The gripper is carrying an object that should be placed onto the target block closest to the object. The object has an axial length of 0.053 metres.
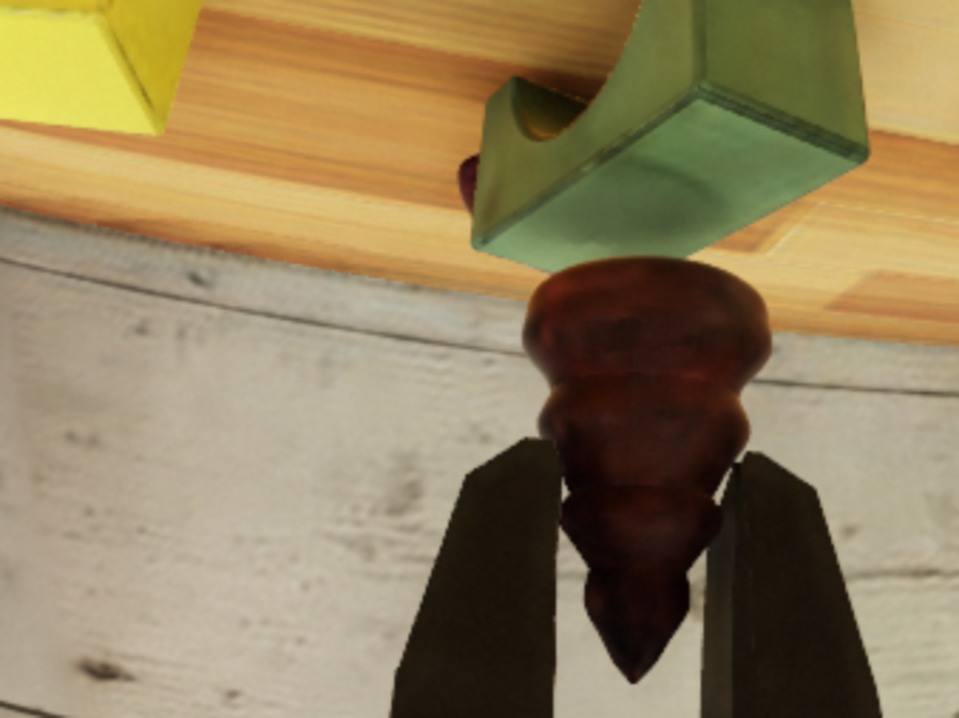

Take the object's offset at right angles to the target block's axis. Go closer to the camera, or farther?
Farther.
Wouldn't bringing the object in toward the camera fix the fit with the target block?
No
